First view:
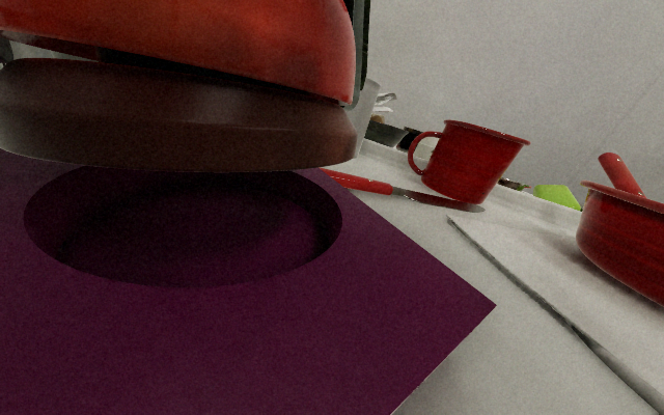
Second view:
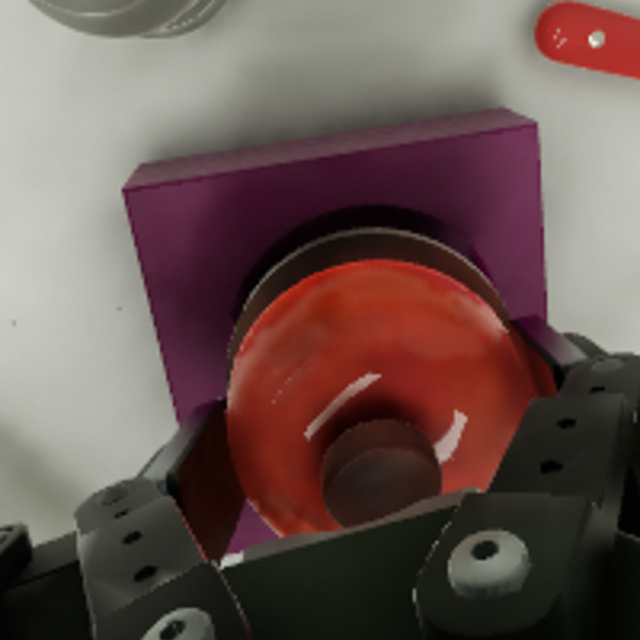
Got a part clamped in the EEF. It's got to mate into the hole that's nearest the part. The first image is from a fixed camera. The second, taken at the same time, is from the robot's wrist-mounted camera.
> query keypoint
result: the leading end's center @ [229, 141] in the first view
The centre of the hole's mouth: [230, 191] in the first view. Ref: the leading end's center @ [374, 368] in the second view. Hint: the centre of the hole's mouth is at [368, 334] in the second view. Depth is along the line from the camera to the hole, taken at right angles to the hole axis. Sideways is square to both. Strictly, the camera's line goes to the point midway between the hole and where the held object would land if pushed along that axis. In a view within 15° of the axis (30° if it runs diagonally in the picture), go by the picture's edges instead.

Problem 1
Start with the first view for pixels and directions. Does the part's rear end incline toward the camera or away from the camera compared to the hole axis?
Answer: away

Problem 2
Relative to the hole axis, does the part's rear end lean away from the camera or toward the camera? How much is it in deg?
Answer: away, 7°

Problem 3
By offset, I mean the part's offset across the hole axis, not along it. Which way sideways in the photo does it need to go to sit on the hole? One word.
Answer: right
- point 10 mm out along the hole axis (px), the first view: [232, 161]
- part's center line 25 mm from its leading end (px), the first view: [219, 32]
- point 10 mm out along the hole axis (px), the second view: [374, 354]
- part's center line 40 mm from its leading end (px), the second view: [383, 465]
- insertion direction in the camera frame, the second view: [-0.13, -0.25, 0.96]
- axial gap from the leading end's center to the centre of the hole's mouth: 15.9 mm
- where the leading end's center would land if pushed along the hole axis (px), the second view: [364, 335]
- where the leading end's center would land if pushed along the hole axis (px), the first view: [227, 191]

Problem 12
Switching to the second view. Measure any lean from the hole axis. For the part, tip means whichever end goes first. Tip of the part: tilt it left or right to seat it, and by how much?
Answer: Left by 5°

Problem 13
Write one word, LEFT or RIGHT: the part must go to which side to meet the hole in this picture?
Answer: RIGHT

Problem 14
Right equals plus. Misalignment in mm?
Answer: -1.0 mm
